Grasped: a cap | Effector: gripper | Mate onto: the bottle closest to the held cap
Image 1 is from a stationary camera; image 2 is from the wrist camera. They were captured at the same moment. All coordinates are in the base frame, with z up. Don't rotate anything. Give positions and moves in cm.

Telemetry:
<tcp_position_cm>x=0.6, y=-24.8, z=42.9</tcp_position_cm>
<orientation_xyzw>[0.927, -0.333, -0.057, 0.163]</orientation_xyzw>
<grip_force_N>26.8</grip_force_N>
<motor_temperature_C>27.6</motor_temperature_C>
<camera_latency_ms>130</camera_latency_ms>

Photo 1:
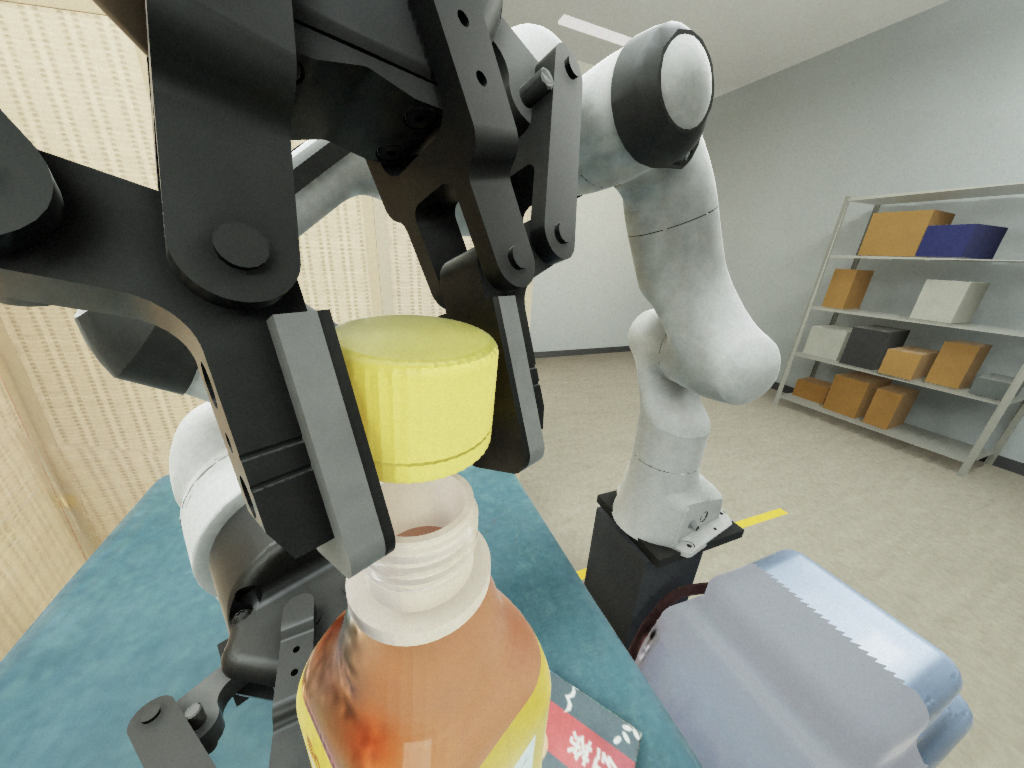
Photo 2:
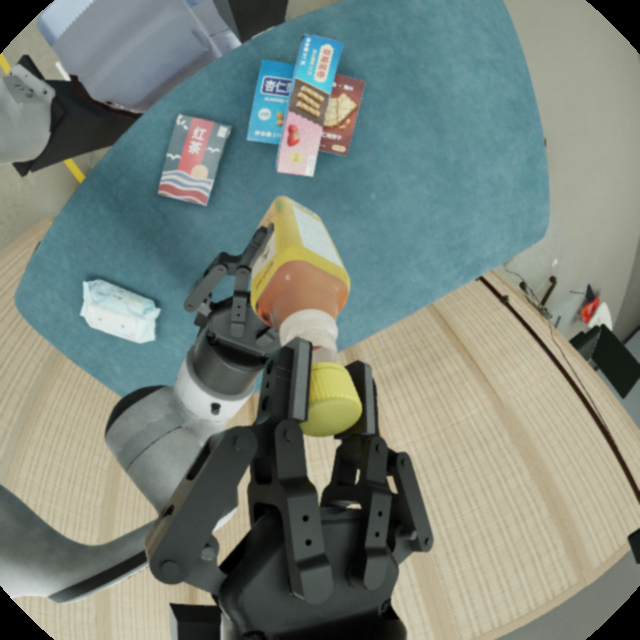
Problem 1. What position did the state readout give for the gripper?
x=0.6, y=-24.8, z=42.9
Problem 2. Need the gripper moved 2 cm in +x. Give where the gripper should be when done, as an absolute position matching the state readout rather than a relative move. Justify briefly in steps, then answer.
Now at x=0.6, y=-24.8, z=42.9
Move by x=2.0, y=0.0, z=0.0
x: 0.6 + 2.0 = 2.6
y: -24.8 + 0.0 = -24.8
z: 42.9 + 0.0 = 42.9
Answer: x=2.6, y=-24.8, z=42.9
